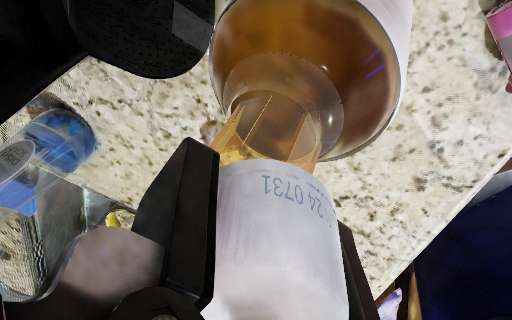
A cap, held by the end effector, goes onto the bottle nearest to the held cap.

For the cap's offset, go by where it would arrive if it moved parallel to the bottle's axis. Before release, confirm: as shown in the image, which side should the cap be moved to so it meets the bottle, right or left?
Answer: Left
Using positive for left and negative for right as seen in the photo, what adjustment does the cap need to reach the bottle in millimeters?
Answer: +5.4 mm
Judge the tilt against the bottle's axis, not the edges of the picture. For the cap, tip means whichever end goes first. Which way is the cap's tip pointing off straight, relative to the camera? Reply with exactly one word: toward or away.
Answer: away
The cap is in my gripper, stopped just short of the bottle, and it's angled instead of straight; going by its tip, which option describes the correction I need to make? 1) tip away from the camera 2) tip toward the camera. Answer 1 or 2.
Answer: 2
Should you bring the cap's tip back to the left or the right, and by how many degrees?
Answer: The right, 13°
